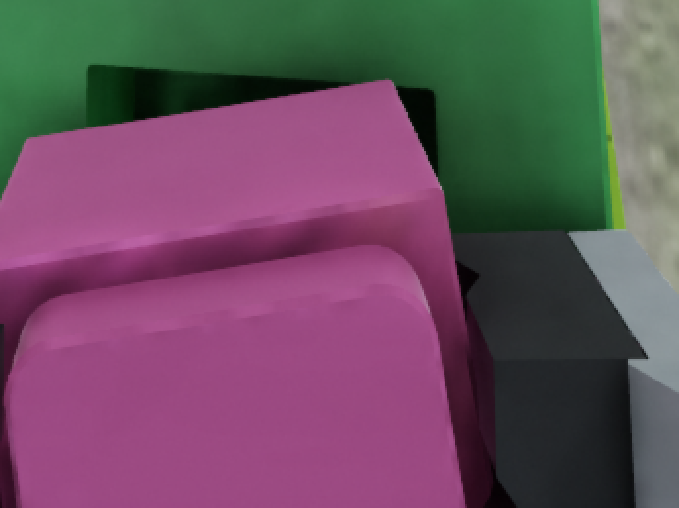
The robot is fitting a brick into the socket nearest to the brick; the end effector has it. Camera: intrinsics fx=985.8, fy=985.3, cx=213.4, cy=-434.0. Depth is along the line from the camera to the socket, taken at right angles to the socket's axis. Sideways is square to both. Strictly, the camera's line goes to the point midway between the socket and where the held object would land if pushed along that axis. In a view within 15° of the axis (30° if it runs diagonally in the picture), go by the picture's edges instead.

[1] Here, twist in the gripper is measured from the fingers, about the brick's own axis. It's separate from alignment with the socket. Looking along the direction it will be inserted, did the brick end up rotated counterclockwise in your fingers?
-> Yes

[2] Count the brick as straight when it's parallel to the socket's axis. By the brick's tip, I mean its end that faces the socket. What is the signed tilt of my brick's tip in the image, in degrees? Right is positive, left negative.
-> -14°

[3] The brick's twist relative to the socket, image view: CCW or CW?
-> CCW

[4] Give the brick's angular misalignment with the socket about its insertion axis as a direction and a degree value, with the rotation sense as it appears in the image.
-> anticlockwise 8 deg
